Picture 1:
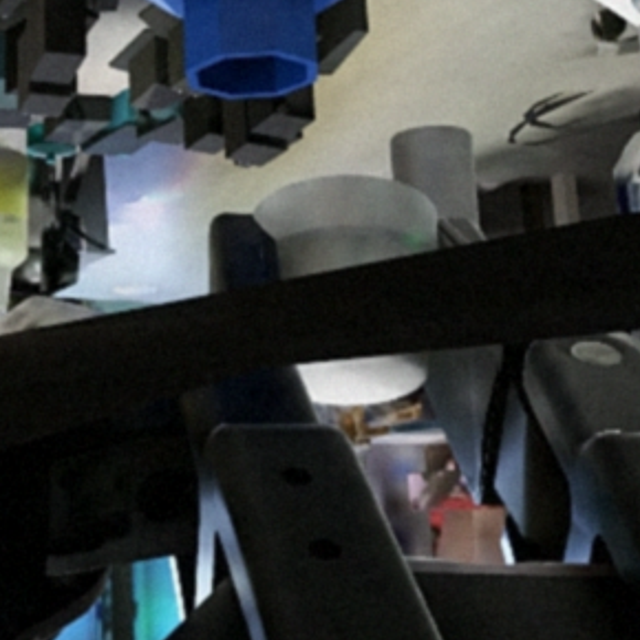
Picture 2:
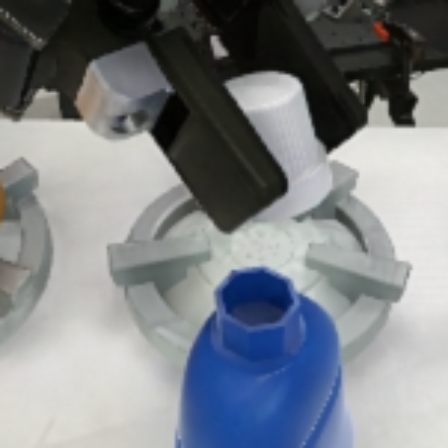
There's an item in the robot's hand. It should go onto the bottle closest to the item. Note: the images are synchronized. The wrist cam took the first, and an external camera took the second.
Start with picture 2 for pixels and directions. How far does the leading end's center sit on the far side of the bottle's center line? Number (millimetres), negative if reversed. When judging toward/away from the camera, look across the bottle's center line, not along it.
11.2

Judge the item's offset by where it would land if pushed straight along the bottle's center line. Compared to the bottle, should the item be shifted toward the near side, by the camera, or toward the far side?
Toward the near side, 11.2 mm.

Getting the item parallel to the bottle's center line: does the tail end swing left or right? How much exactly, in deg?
13° right

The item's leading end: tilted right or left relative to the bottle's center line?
right

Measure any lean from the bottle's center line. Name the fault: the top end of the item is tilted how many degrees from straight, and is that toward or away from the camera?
8 degrees away from the camera

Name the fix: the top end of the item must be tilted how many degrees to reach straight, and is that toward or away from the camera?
8 degrees toward the camera

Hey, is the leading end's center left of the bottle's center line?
no

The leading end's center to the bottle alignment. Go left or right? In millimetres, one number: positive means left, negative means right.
4.0

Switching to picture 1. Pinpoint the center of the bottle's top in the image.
[251, 76]

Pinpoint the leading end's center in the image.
[342, 218]

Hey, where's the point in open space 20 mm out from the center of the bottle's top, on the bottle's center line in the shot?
[257, 210]

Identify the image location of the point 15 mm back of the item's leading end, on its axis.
[349, 319]

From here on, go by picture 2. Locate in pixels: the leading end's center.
[275, 189]

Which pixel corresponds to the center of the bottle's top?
[256, 297]

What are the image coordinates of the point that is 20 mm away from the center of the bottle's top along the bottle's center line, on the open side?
[256, 232]

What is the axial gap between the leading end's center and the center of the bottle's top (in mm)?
22.4

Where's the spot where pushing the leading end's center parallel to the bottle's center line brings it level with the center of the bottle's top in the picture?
[273, 262]

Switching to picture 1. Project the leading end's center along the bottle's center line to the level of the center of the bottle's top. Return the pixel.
[333, 65]

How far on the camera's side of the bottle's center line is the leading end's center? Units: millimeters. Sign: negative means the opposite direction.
2.4

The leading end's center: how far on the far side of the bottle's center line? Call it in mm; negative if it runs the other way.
-2.4
